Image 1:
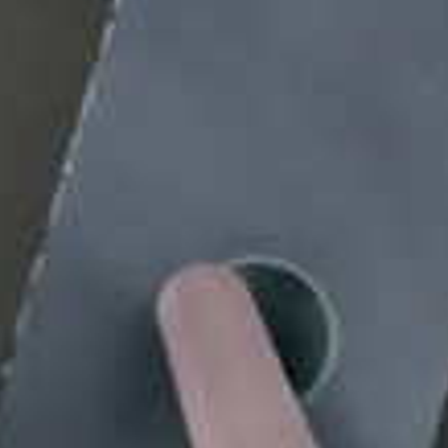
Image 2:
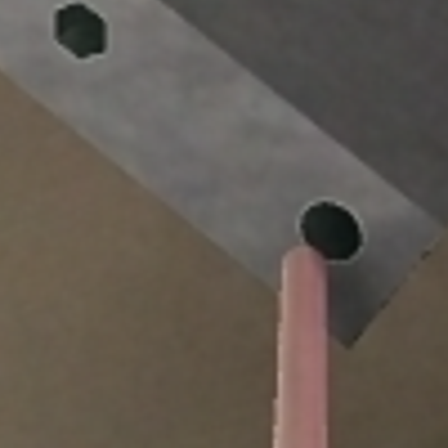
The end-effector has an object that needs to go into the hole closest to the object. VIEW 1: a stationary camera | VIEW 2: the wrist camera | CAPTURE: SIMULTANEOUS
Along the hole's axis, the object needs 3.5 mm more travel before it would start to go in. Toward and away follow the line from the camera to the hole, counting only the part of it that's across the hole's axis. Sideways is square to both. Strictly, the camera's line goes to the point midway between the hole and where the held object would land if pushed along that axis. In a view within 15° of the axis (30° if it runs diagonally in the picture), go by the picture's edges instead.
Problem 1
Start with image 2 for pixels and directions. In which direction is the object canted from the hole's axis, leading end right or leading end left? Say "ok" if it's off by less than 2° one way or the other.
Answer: left
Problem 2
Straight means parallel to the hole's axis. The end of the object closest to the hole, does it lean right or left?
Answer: It leans left.
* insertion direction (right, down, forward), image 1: [-0.05, 0.01, 1.00]
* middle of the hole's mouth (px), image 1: [256, 337]
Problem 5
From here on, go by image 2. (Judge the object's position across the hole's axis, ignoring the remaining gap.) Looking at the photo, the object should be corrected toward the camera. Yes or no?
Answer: Yes
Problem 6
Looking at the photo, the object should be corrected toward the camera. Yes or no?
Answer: Yes
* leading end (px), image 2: [303, 258]
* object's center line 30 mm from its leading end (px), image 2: [301, 389]
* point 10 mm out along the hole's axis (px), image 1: [263, 317]
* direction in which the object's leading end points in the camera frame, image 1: [-0.11, -0.36, 0.93]
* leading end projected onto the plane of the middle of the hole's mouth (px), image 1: [201, 311]
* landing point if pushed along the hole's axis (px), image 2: [314, 246]
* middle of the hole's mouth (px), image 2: [331, 231]
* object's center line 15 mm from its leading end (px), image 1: [230, 381]
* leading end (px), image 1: [202, 303]
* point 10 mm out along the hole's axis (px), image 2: [300, 266]
